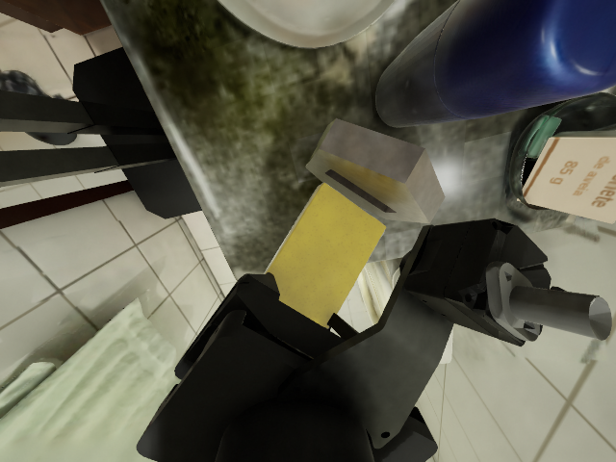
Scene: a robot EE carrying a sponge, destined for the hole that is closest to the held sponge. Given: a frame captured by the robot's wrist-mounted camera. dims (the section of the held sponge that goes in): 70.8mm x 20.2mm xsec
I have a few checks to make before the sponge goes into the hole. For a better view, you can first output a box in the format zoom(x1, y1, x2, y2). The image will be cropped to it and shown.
zoom(200, 140, 440, 380)
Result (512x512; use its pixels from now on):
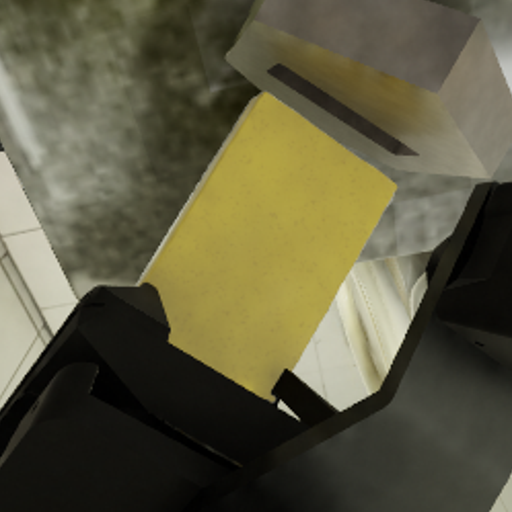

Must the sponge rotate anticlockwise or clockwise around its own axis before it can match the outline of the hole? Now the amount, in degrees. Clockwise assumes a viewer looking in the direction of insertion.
0°

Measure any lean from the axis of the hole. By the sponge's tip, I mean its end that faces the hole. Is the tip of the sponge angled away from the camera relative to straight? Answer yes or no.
yes

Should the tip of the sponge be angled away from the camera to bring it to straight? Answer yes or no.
no
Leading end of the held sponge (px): [325, 140]
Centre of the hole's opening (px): [342, 113]
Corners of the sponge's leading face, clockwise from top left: [251, 97], [265, 87], [402, 184], [375, 184]
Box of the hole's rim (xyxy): [265, 62, 422, 156]
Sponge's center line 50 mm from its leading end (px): [264, 242]
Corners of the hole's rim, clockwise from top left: [265, 71], [279, 62], [422, 156], [394, 155]
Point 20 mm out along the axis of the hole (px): [318, 154]
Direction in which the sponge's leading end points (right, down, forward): [0.52, -0.85, 0.09]
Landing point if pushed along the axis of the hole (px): [341, 112]
